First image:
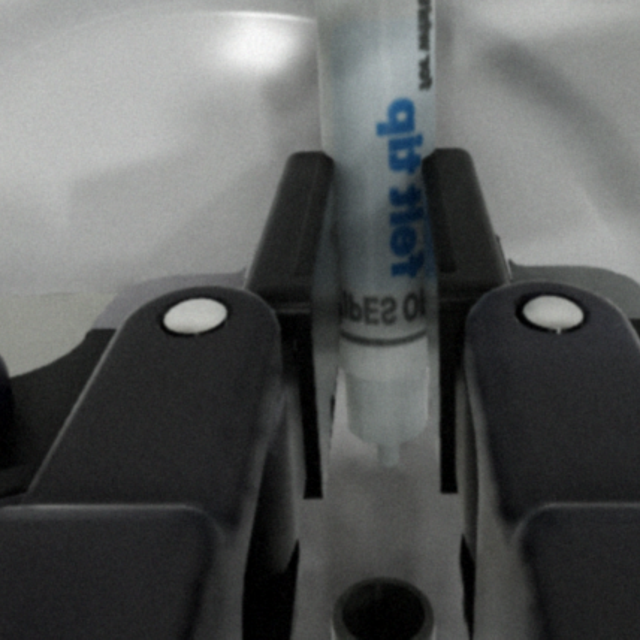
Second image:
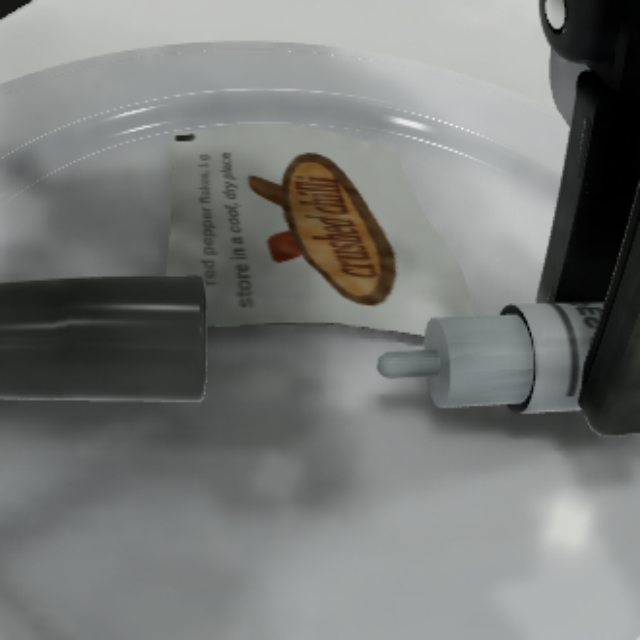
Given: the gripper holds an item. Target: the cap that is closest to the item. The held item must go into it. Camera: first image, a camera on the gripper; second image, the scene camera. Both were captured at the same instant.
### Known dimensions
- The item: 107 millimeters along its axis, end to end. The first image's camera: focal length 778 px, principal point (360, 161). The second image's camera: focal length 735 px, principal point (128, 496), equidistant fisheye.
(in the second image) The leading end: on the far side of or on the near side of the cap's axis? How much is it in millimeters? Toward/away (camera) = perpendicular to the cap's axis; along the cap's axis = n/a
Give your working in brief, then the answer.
The second image: leading end at (376, 366), cap at (203, 338)
The first image: leading end at (387, 464), cap at (383, 612)
Let g be the gap along the axis, d the offset away from the second image's camera, and s the offset downward in the second image
s ≈ 2.9 mm
In the second image it looks 21.4 mm out along the axis: 1.0 g - 0.05 d = 21.4
In the first image it looks 0.7 mm across the axis (right is positive): -0.71 d + 0.71 s = 0.7
Solving: g = 21.5 mm, d = 1.9 mm
=> 1.9 mm to the far side
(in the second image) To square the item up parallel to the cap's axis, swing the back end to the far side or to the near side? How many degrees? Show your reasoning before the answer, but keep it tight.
Leading end at (376, 366)
20 mm back along its center line: (523, 358)
If it were straight, that would be at (519, 373)
The difference has a component of 4.4 px to the near side
At about 3.42 px/mm, that's 4.4 / 3.42 = 1.3 mm
Its back end leans asin(1.3 / 20) = 4° that way, so its leading end points to the far side
=> 4° to the far side
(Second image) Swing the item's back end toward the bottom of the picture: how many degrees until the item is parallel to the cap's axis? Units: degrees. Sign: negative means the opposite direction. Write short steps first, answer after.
Leading end at (376, 366)
20 mm back along its center line: (523, 358)
If it were straight, that would be at (519, 373)
The difference has a component of 15.0 px toward the top of the picture
At about 7.73 px/mm, that's 15.0 / 7.73 = 1.9 mm
Its back end leans asin(1.9 / 20) = 5° that way, so its leading end points toward the bottom of the picture
=> 5
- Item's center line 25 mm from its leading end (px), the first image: (383, 309)
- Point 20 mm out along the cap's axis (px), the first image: (383, 489)
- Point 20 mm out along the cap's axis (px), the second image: (369, 342)
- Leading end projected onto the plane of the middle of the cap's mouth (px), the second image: (203, 362)
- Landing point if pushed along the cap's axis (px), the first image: (388, 595)
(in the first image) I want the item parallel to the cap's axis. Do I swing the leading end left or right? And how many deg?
1° left
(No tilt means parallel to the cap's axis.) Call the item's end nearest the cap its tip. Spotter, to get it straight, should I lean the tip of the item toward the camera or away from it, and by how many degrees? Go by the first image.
Toward the camera, 7°
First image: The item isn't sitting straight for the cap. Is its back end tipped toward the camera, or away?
Toward
